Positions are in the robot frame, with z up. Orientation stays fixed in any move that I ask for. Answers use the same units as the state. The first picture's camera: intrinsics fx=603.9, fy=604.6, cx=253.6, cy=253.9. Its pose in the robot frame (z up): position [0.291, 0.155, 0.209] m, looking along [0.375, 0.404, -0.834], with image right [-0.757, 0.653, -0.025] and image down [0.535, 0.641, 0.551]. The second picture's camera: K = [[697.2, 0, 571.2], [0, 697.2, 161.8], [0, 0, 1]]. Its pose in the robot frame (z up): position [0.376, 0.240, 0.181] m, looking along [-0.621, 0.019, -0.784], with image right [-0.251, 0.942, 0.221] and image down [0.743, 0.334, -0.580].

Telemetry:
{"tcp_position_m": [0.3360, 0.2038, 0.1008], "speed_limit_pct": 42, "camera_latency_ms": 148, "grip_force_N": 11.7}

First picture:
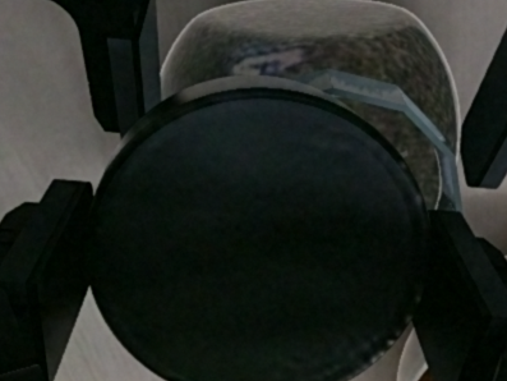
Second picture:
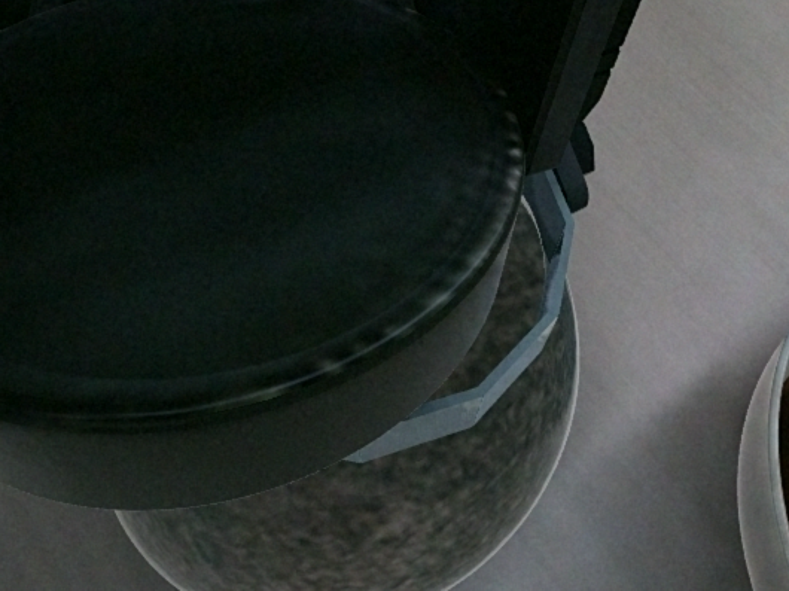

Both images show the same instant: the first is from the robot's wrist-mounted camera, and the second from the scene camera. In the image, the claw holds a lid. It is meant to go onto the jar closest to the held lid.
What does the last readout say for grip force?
11.7 N
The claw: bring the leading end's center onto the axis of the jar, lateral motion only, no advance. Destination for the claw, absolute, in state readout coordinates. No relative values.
[0.3234, 0.2159, 0.1008]
